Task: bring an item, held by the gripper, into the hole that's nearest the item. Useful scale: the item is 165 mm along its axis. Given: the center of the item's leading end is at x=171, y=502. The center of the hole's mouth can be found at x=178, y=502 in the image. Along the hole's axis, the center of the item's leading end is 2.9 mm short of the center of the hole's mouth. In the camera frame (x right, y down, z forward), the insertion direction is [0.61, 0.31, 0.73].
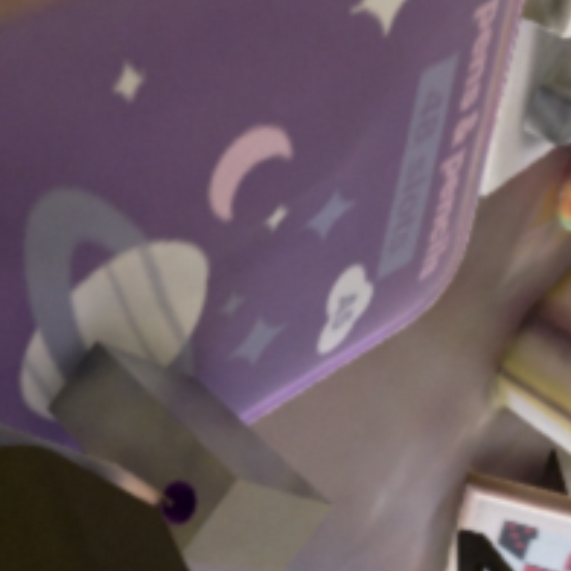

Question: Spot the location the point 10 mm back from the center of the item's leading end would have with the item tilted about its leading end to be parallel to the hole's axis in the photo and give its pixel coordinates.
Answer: x=144, y=496

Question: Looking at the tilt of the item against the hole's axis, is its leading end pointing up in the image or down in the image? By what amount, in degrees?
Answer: Down, 3.1°

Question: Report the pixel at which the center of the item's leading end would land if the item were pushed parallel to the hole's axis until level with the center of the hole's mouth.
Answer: x=178, y=504

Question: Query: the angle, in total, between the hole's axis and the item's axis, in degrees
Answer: 3.3°
